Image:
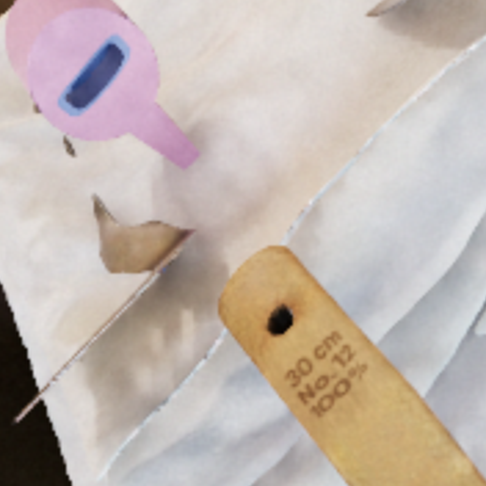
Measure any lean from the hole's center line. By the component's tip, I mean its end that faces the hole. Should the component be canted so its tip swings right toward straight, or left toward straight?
Right

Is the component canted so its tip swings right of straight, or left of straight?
Left

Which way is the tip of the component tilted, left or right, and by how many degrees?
Left, 4 degrees

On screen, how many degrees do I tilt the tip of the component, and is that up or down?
6°, down

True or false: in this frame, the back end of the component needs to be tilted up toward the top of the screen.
True
